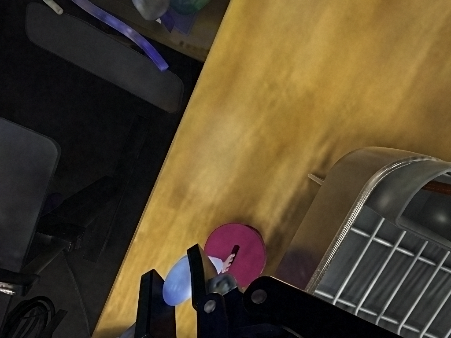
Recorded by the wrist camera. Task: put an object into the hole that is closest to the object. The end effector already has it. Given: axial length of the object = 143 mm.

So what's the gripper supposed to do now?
Move the object 3 mm left and 6 mm up in the image. Then slide it straight in.

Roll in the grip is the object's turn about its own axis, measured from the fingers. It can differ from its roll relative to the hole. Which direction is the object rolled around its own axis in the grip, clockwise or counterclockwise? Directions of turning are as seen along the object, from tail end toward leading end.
counterclockwise

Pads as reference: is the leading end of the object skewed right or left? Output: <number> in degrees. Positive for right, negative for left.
+5
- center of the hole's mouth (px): (233, 254)
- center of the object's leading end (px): (230, 262)
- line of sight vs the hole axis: 11 degrees

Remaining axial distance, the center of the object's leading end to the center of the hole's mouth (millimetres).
Hard to tell when looking along the axis: about 24 to 55 mm. A look from the side would help.
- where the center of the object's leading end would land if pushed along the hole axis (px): (235, 260)
